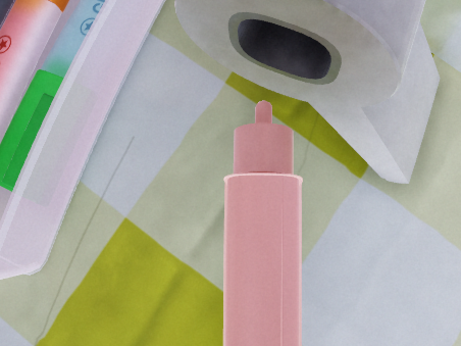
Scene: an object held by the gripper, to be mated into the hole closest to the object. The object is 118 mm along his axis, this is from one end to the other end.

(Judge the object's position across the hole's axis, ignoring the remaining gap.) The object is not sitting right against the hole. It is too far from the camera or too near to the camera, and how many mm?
Too far from the camera, by 1 mm.
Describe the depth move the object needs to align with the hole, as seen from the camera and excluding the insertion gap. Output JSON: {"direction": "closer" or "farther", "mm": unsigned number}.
{"direction": "closer", "mm": 1}
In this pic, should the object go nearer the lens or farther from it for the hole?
Nearer
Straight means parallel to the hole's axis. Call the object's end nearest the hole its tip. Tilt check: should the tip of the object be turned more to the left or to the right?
right
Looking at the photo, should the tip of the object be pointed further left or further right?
It should be pointed further right.
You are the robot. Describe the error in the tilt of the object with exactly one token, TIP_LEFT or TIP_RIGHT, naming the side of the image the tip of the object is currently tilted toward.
TIP_LEFT
